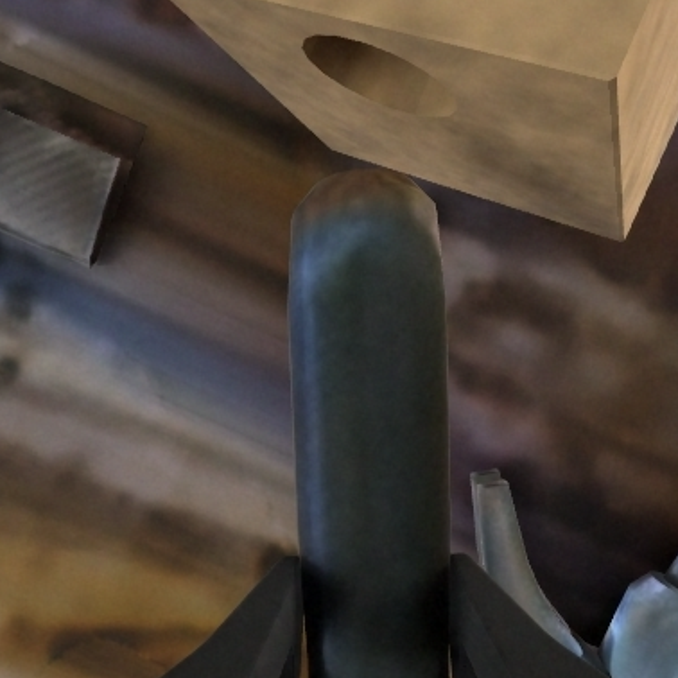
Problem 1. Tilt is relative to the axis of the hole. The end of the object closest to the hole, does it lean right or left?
It leans left.
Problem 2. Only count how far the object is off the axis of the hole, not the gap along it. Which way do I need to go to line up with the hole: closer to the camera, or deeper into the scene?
Closer to the camera.
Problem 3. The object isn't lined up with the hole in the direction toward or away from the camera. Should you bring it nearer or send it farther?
Nearer
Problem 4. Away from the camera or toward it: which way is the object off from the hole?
away
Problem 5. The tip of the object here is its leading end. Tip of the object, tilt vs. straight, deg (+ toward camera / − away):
-18.1°
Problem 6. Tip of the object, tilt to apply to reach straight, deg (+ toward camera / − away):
18.1°
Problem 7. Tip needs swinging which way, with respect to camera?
Toward the camera.
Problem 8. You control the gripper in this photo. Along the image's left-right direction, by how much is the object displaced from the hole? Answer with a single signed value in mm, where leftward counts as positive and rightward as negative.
-5 mm
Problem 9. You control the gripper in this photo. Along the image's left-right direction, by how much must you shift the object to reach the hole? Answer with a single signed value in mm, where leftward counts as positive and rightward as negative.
+5 mm
